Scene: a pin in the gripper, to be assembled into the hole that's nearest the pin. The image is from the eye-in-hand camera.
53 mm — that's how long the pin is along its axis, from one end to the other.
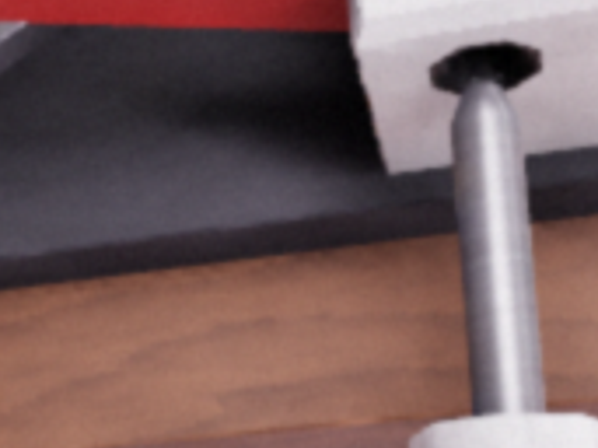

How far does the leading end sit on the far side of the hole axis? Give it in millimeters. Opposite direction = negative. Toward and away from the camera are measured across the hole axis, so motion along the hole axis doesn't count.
0.2
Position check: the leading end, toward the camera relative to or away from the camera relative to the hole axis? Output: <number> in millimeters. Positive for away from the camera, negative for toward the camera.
0.2
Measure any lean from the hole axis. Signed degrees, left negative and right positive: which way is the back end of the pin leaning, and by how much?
-2°
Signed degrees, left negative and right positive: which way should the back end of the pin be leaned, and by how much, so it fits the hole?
+2°
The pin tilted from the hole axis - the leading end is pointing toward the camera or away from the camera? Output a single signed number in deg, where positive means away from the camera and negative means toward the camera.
-6
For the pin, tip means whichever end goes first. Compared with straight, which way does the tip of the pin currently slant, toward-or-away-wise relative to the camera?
Toward the camera
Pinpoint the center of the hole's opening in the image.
(484, 68)
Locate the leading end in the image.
(481, 86)
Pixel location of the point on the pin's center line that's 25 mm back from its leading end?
(509, 415)
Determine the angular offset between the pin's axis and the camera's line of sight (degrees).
69°
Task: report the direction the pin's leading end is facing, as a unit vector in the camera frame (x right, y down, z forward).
[0.00, -0.97, 0.24]
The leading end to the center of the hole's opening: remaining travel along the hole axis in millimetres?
1.3 mm
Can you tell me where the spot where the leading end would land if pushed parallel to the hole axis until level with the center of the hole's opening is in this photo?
(480, 70)
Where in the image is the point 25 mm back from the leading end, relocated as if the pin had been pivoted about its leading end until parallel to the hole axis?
(519, 405)
